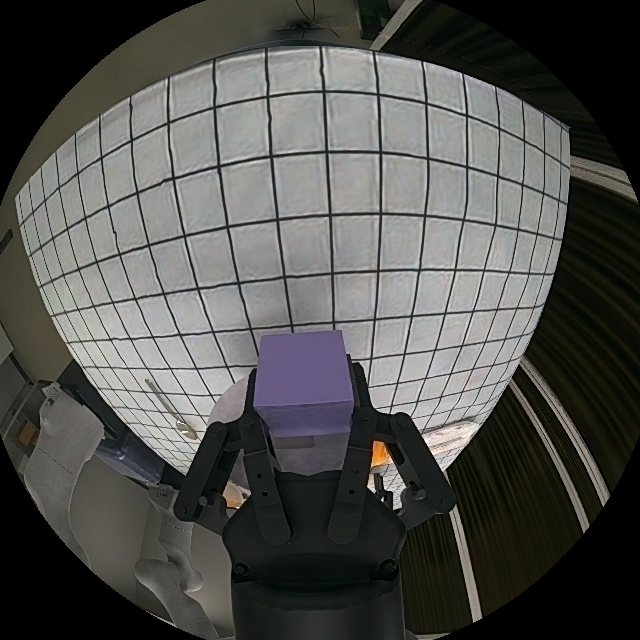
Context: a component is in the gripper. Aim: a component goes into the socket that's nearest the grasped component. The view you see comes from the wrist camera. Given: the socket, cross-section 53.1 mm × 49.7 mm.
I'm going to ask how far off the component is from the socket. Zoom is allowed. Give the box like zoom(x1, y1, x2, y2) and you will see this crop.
zoom(140, 220, 430, 510)
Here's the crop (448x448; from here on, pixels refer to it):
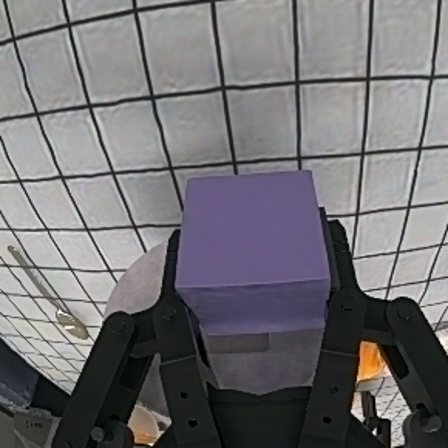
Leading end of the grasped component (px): (263, 285)
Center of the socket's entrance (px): (212, 308)
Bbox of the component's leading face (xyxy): [206, 238, 326, 336]
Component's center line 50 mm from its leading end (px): (252, 221)
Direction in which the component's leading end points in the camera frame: [0.05, 0.73, 0.69]
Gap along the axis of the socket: 13.2 mm
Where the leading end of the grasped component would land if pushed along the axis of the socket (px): (266, 301)
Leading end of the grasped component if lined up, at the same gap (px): (206, 293)

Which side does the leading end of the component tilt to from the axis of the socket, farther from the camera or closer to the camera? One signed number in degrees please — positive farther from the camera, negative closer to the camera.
+10

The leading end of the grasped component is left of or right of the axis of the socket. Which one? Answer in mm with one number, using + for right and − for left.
+26.1

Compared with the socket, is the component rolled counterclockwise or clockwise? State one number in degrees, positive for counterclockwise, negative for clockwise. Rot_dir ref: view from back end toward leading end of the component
0

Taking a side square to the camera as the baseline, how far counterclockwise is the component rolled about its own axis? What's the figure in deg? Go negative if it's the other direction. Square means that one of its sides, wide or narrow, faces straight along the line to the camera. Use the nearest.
-7
